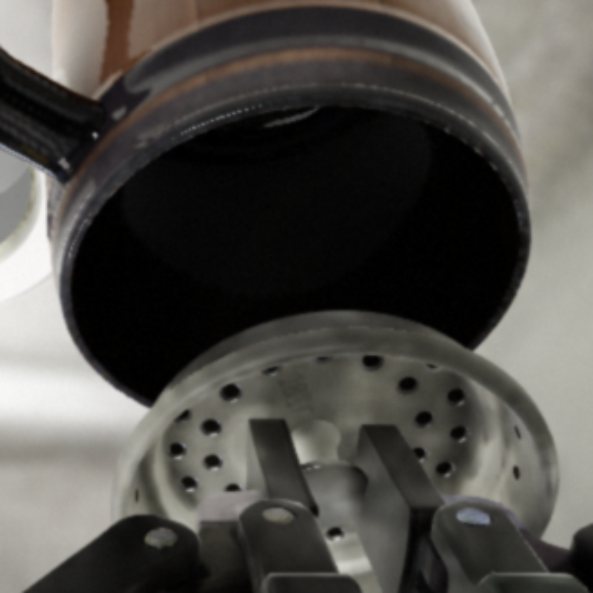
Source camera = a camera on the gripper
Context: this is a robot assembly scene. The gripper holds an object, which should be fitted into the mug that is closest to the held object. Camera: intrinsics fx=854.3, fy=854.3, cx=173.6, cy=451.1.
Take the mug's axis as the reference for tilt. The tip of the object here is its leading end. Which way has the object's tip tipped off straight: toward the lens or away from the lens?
Away from the lens, by 16°.
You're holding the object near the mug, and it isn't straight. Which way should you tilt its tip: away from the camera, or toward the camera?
toward
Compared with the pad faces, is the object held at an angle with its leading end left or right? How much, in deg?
2° right
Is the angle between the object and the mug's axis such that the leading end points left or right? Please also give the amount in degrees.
0°
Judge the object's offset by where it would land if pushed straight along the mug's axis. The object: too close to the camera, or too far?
Too far
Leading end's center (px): (315,438)
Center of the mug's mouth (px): (292,301)
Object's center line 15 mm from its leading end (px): (324,490)
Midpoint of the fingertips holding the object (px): (316,467)
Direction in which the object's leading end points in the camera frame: [0.01, -0.68, 0.73]
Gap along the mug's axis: 10.2 mm
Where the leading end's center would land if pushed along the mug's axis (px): (309,398)
